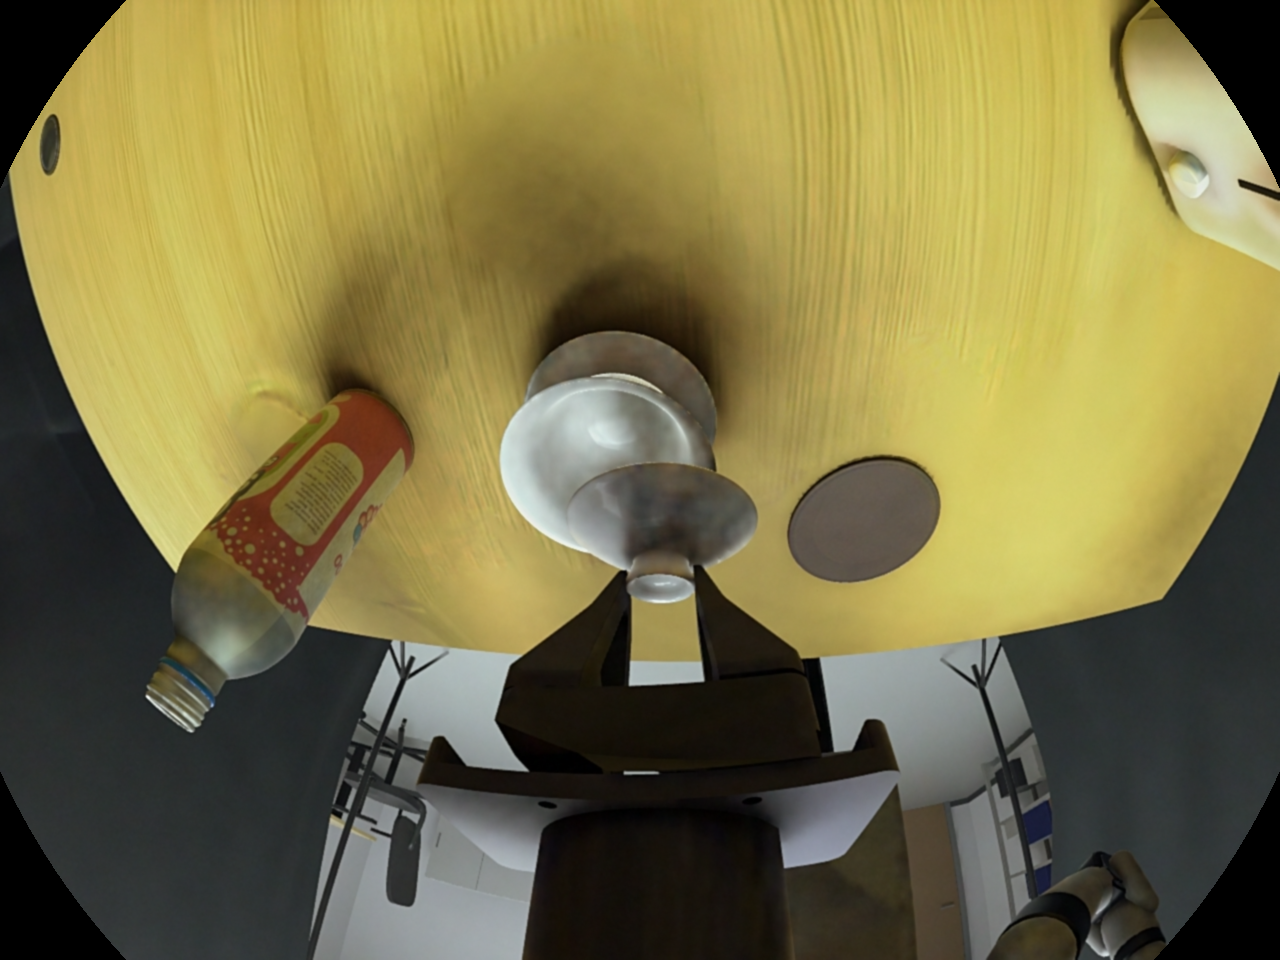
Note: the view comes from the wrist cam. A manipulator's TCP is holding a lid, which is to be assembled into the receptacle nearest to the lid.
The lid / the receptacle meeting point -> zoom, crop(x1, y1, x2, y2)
crop(390, 240, 890, 740)
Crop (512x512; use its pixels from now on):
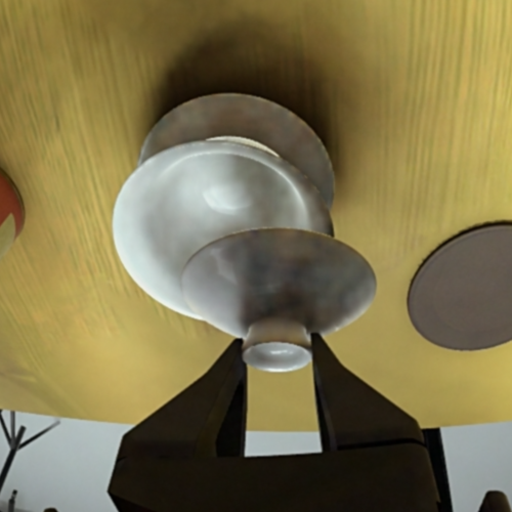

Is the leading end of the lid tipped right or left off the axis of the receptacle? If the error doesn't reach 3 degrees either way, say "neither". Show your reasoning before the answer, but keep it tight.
Leading end at (278, 289)
20 mm back along its center line: (277, 336)
If it were straight, that would be at (275, 327)
The difference has a component of 3.8 px right
At about 2.81 px/mm, that's 3.8 / 2.81 = 1.4 mm
Its back end leans asin(1.4 / 20) = 4° that way, so its leading end points left
=> left

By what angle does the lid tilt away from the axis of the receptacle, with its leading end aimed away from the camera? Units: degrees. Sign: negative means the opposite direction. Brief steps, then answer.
If it were straight, the lid would be seen about 42° from end-on
It's seen about 57° from end-on
Its back end leans 57 - 42 = 15° away from the camera, so its leading end points toward the camera
=> -15

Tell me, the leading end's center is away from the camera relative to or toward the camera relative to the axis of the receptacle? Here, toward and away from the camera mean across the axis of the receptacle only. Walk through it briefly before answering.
Leading end at (278, 289), receptacle at (221, 243)
Gap along the axis ≈ 11.4 mm
Pushed straight in, it lands at (279, 270)
Its miss has a component of 17.8 px away from the camera
Scale that way ≈ 2.0 px/mm
Offset = 17.8 / 2.0 = 8.9 mm
=> away

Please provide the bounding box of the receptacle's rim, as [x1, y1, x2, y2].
[120, 149, 327, 318]

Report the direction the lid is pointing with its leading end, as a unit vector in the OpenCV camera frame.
[0.04, -0.78, 0.62]
